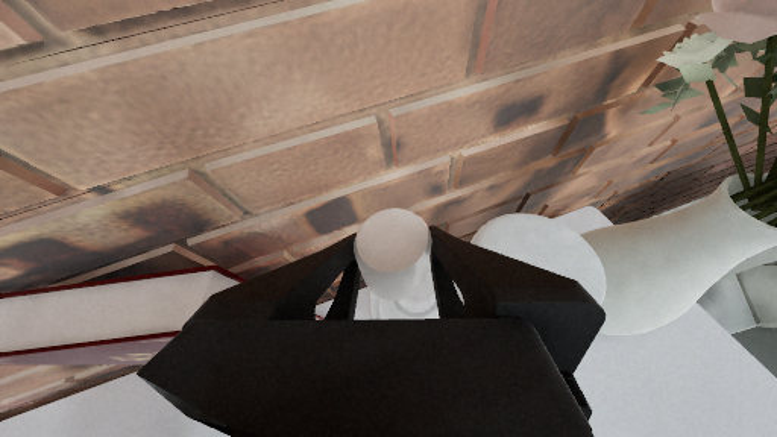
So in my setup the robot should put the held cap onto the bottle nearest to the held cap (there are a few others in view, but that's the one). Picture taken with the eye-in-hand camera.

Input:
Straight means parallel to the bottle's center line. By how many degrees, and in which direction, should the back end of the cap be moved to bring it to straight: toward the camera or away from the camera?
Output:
4°, toward the camera
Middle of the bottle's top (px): (415, 276)
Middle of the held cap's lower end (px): (395, 266)
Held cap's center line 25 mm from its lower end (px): (392, 242)
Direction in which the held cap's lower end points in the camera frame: [0.08, 0.60, 0.79]
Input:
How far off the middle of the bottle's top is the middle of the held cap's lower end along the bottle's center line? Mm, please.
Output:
Unclear from this far: probably 10 to 25 mm. A closer look would help.
